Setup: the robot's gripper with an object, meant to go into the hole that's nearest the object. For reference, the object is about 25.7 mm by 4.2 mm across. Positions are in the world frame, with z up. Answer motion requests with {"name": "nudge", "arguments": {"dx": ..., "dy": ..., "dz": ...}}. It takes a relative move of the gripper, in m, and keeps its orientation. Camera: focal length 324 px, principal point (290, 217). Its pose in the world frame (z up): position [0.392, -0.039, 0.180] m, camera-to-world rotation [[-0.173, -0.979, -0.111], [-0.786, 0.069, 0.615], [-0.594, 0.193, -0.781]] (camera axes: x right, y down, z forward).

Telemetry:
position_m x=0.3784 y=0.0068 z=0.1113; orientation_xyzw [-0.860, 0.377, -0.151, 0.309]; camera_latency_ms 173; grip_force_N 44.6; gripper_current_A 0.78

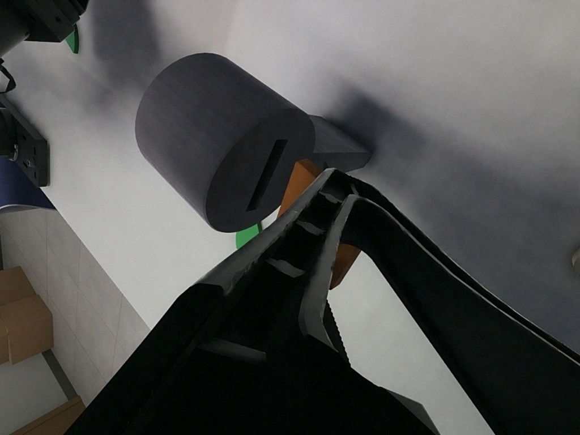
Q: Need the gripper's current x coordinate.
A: 0.3784
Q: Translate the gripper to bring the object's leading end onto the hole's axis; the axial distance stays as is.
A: {"name": "nudge", "arguments": {"dx": -0.0025, "dy": 0.0023, "dz": -0.0058}}
